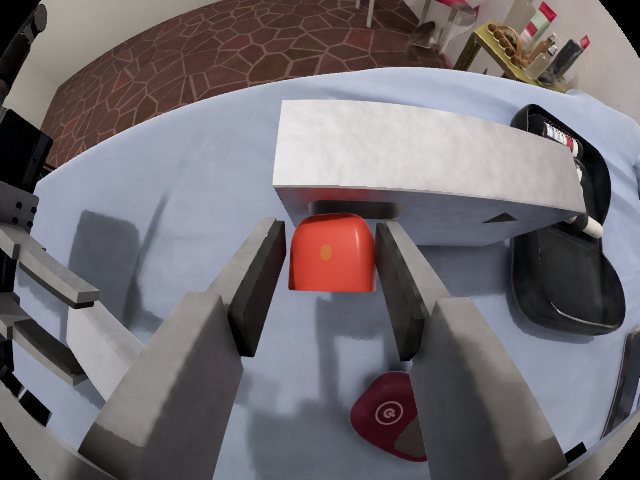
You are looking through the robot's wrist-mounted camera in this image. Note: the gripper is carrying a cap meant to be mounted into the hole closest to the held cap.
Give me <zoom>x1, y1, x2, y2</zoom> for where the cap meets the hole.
<zoom>250, 140, 490, 380</zoom>
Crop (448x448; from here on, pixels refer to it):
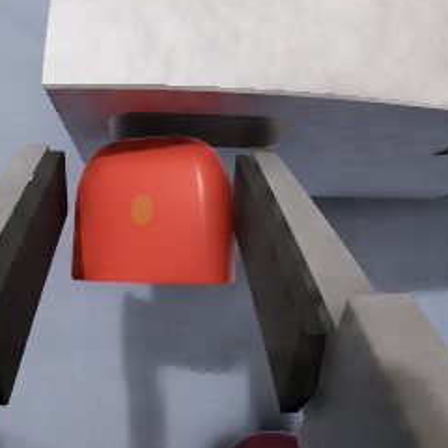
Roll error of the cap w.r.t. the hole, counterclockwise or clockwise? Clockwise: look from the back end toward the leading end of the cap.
counterclockwise
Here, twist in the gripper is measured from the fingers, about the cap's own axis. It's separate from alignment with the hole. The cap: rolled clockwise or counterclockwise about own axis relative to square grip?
counterclockwise
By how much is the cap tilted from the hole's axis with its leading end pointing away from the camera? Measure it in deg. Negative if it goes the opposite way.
0
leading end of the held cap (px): (156, 142)
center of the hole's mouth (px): (198, 132)
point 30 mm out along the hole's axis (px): (197, 295)
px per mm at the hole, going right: 5.3
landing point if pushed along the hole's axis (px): (156, 130)
